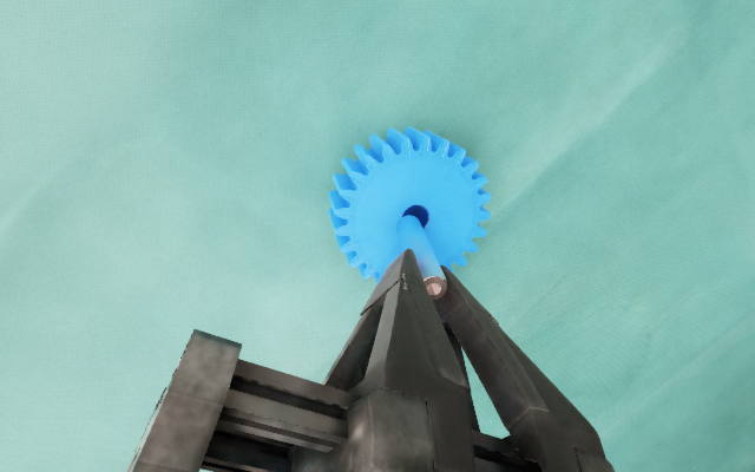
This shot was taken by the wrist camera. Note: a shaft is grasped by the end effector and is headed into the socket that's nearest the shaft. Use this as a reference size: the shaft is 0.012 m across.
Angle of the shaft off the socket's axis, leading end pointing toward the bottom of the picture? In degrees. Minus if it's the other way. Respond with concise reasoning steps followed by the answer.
Leading end at (407, 225)
50 mm back along its center line: (433, 289)
If it were straight, that would be at (444, 273)
The difference has a component of 15.3 px toward the bottom of the picture
At about 2.35 px/mm, that's 15.3 / 2.35 = 6.5 mm
Its tail end leans asin(6.5 / 50) = 7° that way, so its leading end points toward the top of the picture
Answer: -7
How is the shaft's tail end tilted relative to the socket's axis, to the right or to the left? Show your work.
Leading end at (407, 225)
50 mm back along its center line: (433, 289)
If it were straight, that would be at (444, 273)
The difference has a component of 9.4 px to the left
At about 2.54 px/mm, that's 9.4 / 2.54 = 3.7 mm
Its tail end leans asin(3.7 / 50) = 4° that way, so its leading end points to the right
Answer: Left
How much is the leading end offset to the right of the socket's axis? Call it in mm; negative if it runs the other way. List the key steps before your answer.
Leading end at (407, 225), socket at (415, 218)
Gap along the axis ≈ 6.2 mm
Pushed straight in, it lands at (404, 221)
Its miss has a component of 11.5 px to the left
Scale that way ≈ 1.95 px/mm
Offset = 11.5 / 1.95 = 5.9 mm
Answer: -5.9
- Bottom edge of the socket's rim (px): (415, 231)
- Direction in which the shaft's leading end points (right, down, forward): [-0.13, -0.50, 0.86]
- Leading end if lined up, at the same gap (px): (419, 223)
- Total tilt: 9°
